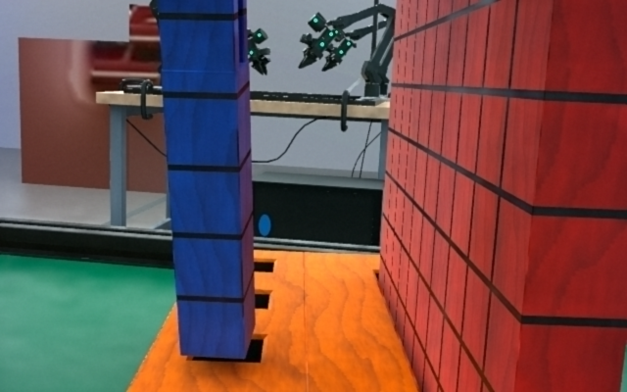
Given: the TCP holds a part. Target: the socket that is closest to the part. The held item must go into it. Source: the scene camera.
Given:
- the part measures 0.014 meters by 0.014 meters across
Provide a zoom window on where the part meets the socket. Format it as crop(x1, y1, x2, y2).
crop(30, 52, 370, 392)
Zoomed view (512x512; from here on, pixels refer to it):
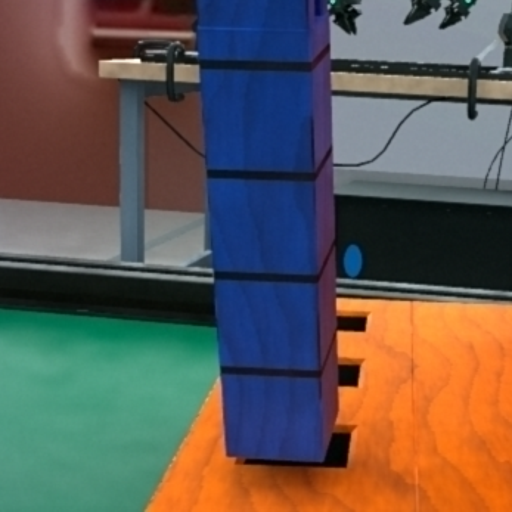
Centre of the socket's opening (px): (299, 443)
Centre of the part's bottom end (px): (284, 433)
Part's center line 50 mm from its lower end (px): (269, 100)
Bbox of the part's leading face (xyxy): [225, 406, 339, 463]
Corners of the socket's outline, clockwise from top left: (254, 422), (354, 426), (349, 467), (238, 463)
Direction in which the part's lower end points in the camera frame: [-0.01, 0.94, 0.34]
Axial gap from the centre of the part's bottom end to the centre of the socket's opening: 5.0 mm
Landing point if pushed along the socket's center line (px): (283, 466)
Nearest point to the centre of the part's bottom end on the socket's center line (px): (300, 412)
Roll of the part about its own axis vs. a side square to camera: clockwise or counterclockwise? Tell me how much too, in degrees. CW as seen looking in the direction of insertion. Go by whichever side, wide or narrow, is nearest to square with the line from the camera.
Clockwise, 13 degrees
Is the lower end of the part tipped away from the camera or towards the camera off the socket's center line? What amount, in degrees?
Away, 10 degrees
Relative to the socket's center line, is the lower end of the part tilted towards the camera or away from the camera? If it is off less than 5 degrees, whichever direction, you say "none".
Away
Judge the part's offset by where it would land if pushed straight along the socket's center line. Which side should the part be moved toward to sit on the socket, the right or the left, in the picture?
right
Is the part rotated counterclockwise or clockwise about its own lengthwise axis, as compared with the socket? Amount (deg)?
Clockwise, 5 degrees
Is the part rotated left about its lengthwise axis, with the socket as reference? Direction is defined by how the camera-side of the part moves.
Yes
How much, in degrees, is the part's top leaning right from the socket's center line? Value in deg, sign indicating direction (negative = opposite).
-3
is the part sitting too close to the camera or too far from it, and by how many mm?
too close to the camera, 8.6 mm
